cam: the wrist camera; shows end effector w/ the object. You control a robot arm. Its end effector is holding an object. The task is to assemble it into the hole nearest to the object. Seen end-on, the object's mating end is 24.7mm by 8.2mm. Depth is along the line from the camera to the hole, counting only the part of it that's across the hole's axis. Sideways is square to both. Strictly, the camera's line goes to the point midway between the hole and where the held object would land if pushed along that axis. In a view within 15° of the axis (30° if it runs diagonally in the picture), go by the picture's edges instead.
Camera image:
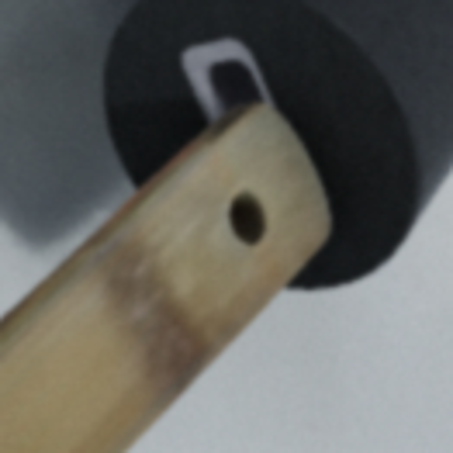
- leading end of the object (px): [293, 157]
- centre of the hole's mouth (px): [251, 137]
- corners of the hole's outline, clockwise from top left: [191, 68], [244, 56], [313, 208], [258, 216]
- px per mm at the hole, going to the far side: 4.7
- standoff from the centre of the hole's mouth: 0.6 mm
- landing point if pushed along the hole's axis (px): [295, 155]
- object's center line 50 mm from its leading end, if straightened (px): [137, 340]
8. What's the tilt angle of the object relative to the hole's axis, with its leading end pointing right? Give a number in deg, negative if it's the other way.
4
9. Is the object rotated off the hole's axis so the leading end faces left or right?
right
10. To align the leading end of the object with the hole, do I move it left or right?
left
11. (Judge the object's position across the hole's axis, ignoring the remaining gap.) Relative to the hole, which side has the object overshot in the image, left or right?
Right
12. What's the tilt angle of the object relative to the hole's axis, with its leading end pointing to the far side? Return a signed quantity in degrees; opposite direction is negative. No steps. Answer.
-6
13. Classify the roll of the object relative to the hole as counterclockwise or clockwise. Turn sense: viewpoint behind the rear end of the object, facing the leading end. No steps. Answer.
counterclockwise
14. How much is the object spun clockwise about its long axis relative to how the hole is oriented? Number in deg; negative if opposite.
-5
